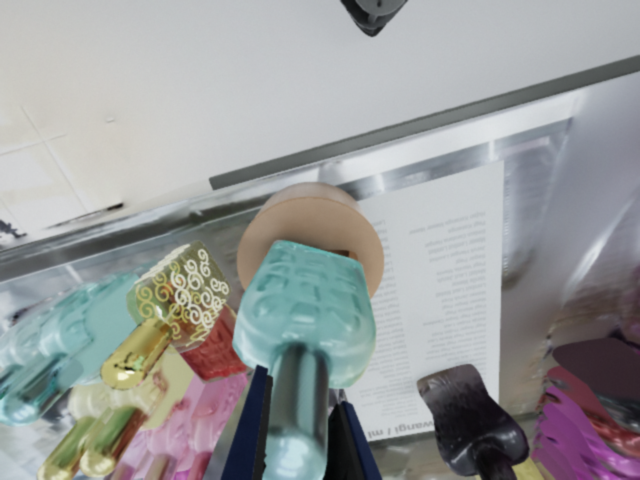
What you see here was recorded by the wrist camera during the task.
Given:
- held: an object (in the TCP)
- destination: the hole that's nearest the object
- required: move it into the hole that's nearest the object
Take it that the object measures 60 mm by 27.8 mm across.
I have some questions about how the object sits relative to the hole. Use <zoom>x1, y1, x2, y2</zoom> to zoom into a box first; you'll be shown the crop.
<zoom>150, 130, 500, 480</zoom>
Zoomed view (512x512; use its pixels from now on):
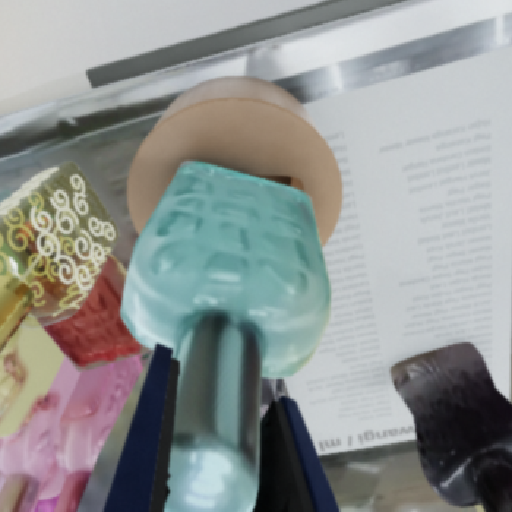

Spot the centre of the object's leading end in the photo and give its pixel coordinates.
(241, 200)

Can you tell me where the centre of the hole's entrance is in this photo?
(235, 203)

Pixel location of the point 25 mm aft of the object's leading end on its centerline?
(236, 231)

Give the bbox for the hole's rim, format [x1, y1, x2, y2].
[166, 172, 305, 233]

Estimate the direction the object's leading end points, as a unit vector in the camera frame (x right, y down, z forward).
[0.05, -0.37, 0.93]

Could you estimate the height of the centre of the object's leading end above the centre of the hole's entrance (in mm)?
5.6

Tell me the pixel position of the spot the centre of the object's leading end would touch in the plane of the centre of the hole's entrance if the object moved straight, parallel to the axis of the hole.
(241, 194)

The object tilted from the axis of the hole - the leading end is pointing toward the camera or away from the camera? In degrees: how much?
0.9° away

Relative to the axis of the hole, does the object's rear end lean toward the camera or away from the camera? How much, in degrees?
0.9° toward

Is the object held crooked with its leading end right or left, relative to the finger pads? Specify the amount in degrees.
0.3° right

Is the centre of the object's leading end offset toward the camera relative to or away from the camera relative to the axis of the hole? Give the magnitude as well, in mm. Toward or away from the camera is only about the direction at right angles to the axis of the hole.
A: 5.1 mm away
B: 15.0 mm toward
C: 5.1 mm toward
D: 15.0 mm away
C

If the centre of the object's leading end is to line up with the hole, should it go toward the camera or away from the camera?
away

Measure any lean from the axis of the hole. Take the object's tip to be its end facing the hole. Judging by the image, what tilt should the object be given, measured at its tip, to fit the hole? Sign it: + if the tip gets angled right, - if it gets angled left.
-3.9°

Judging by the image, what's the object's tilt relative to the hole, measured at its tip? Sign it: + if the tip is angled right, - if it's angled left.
3.9°

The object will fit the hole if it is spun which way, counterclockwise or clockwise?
counterclockwise

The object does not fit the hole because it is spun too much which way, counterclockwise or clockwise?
clockwise

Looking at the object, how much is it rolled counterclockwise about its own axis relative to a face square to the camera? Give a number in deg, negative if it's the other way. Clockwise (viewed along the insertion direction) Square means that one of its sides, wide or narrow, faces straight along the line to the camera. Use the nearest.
-7.7

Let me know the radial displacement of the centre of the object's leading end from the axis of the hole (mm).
5.7

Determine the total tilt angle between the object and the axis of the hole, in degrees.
4.0
